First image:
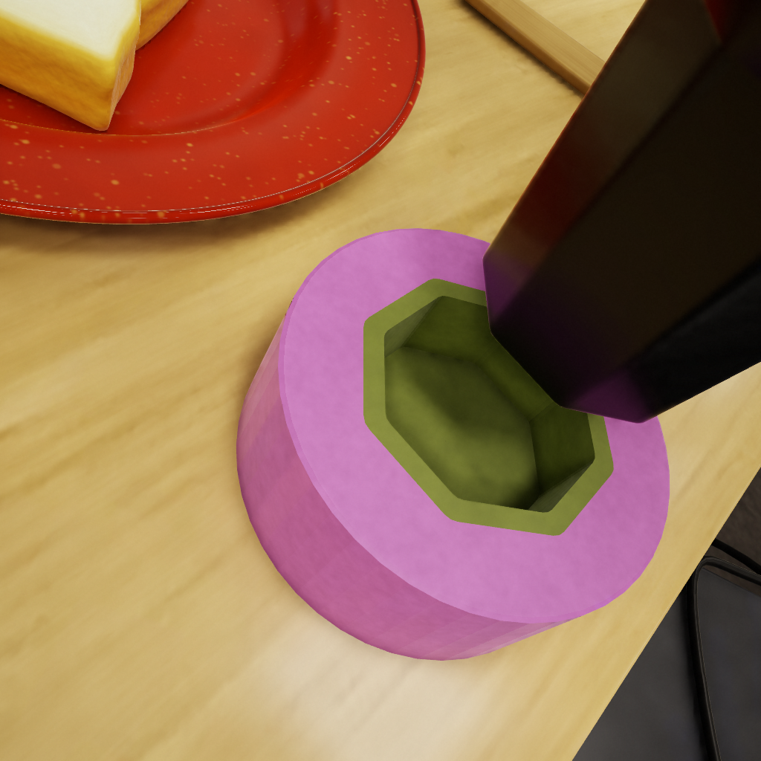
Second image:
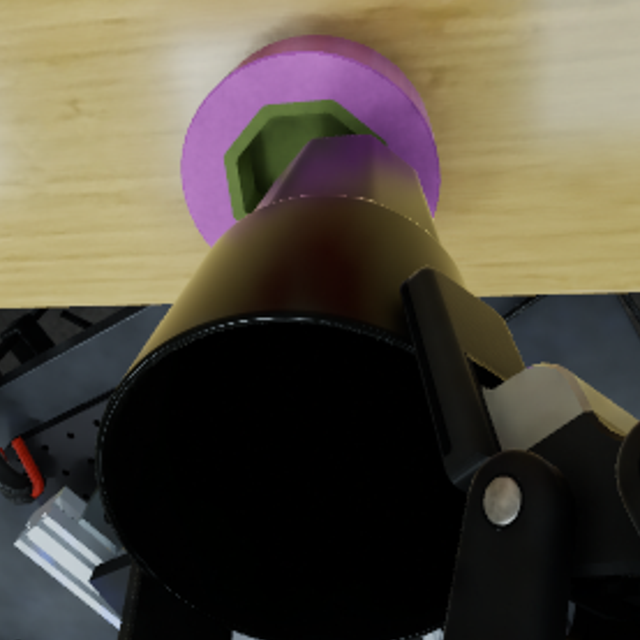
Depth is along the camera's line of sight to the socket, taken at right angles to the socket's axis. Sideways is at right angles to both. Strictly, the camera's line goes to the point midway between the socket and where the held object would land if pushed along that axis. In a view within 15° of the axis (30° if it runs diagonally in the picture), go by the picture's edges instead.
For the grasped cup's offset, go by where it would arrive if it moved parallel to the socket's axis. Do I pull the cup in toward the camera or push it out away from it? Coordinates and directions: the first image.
Pull it in toward the camera, 16.8 mm.
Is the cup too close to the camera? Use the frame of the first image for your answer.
No.
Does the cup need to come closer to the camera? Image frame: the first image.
Yes.
